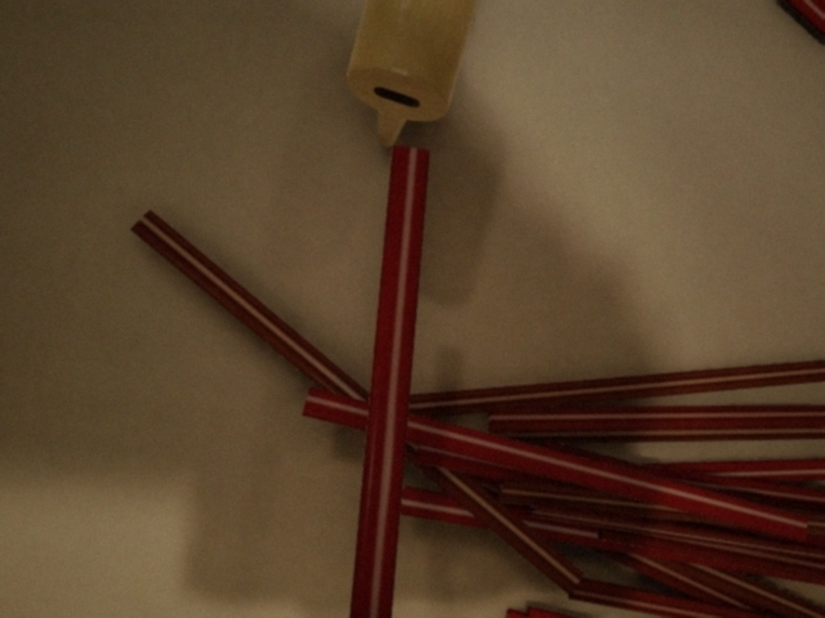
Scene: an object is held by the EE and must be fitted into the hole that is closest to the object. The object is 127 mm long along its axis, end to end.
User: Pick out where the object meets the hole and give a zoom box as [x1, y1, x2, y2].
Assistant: [280, 10, 600, 330]
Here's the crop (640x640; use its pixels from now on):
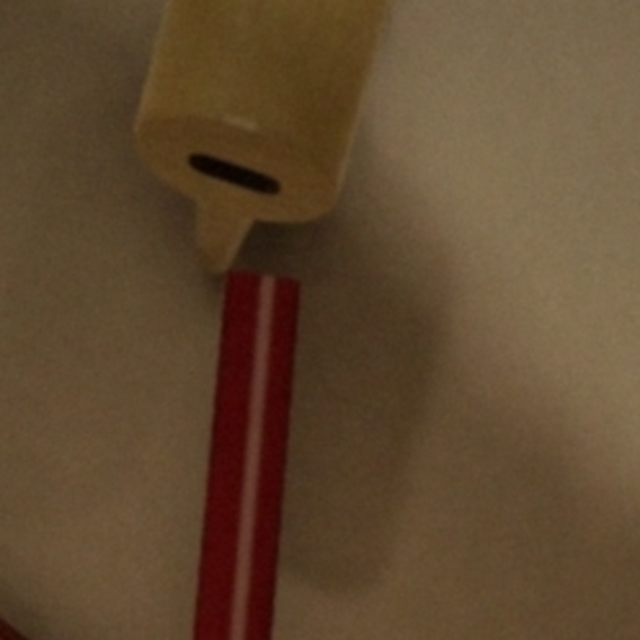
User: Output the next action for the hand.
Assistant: Swing the object's back end 9 deg left and 8 deg farther from the camera, pivoting on its leading end. Shift the object 4.5 mm left and 7.7 mm farther from the camera. Then guide it straight in.
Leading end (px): x=263, y=279
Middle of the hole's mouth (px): x=234, y=174
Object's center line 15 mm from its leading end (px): x=247, y=463
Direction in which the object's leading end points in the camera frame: [0.08, -0.99, 0.10]
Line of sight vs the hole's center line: 68 deg
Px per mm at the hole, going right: 11.6
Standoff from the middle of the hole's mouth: 10.3 mm
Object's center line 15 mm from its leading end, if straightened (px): x=214, y=462
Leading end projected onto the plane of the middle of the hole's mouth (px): x=296, y=153
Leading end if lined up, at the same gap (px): x=204, y=289
